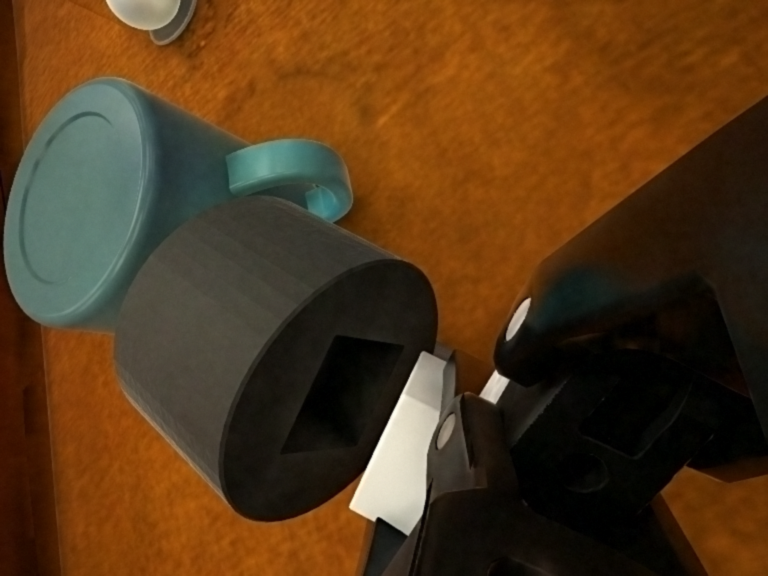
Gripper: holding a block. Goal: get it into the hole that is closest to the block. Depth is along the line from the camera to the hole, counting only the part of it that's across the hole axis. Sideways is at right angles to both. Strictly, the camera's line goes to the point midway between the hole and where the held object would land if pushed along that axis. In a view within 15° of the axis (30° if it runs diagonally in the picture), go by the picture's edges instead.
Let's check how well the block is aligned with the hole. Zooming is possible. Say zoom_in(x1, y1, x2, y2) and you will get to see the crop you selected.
zoom_in(200, 280, 480, 560)
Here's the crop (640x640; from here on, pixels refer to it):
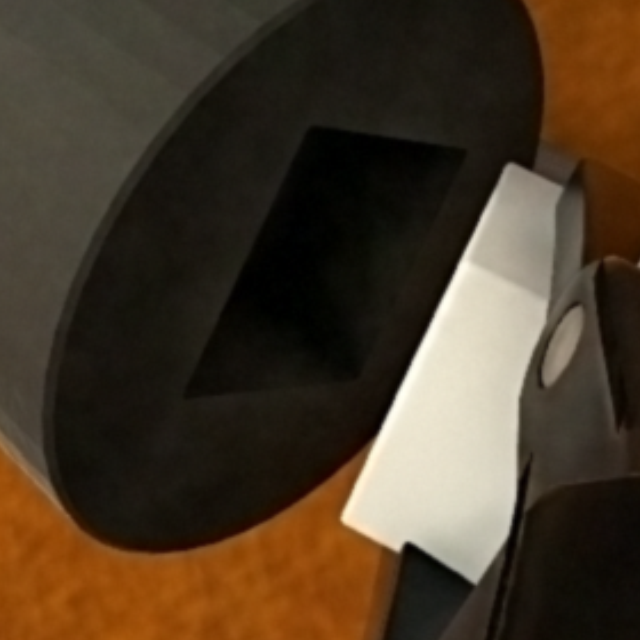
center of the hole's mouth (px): [335, 264]
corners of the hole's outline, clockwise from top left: [309, 124], [469, 149], [357, 380], [180, 399]
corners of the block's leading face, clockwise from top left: [509, 159], [463, 260], [337, 524], [403, 380]
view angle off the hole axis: 59°
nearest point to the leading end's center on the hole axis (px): [428, 332]

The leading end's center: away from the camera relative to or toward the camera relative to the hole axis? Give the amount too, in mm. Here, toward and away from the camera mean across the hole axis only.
toward, 0.2 mm

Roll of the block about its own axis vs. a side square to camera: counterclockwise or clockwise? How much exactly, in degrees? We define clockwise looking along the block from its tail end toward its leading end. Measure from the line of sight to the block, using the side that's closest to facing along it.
counterclockwise, 27°

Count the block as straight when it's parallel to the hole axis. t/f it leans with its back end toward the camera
false

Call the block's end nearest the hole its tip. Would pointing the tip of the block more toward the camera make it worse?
Yes

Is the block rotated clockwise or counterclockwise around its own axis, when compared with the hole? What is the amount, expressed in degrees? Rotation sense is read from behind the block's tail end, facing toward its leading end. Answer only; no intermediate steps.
counterclockwise, 10°

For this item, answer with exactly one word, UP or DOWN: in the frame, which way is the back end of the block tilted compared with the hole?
UP

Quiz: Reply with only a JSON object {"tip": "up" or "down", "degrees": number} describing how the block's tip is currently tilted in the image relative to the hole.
{"tip": "down", "degrees": 10}

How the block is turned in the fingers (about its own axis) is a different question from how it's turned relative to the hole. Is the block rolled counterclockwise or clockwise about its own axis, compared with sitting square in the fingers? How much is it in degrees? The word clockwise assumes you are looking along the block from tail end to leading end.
counterclockwise, 3°
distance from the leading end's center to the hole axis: 0.4 mm
